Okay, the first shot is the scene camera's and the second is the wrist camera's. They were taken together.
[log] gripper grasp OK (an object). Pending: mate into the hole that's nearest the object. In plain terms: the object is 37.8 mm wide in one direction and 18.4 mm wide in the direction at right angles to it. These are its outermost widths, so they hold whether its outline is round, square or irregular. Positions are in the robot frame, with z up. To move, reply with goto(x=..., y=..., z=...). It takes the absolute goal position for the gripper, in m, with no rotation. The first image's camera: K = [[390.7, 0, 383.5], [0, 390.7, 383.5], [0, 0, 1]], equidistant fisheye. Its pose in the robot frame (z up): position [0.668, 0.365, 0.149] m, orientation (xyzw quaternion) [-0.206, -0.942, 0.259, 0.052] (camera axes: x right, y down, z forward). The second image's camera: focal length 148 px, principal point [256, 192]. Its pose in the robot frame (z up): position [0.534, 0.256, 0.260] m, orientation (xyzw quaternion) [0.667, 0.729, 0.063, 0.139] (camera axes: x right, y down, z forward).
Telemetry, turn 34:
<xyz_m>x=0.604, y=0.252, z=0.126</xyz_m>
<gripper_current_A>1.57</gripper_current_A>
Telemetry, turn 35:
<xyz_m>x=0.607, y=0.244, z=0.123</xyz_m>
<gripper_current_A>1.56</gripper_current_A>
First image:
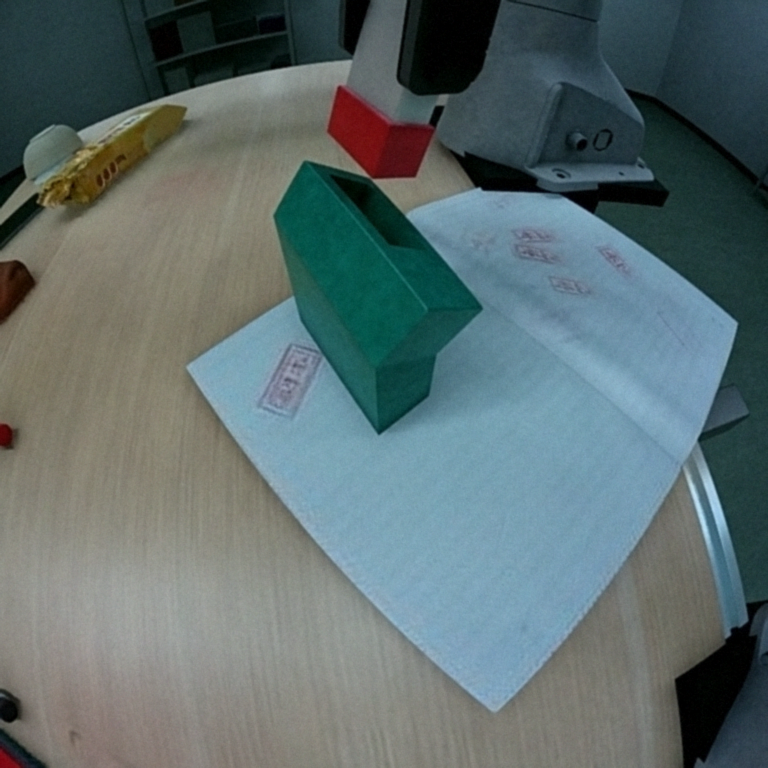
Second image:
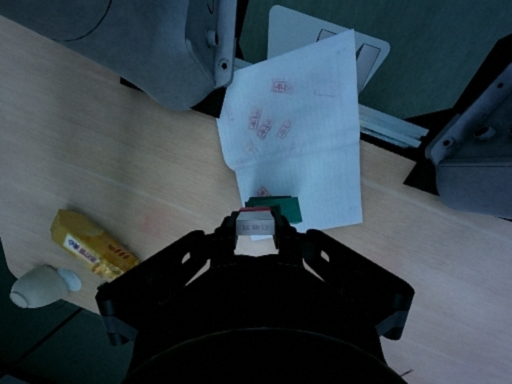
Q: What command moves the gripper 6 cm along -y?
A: goto(x=0.607, y=0.184, z=0.123)
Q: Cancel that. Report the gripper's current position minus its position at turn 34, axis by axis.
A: x=0.003, y=-0.008, z=-0.003
